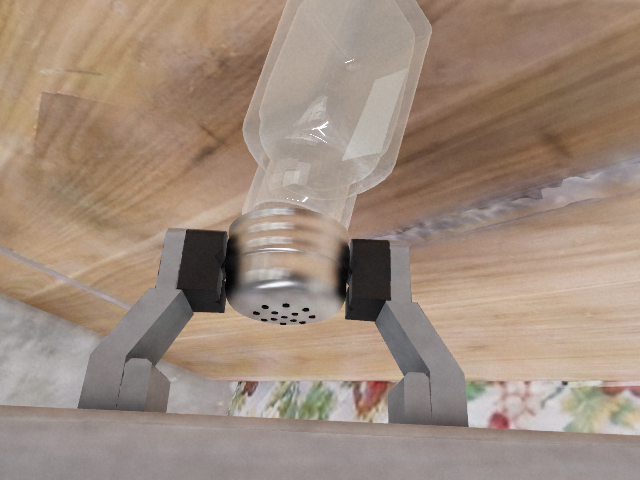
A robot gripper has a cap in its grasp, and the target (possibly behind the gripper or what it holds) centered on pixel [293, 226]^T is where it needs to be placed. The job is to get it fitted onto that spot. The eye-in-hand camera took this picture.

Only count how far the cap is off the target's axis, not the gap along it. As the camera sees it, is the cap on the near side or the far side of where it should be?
the near side
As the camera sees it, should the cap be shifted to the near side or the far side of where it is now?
the far side
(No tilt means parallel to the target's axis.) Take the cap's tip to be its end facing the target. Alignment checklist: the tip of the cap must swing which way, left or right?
right
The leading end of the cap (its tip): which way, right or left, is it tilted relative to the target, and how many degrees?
Left, 12°
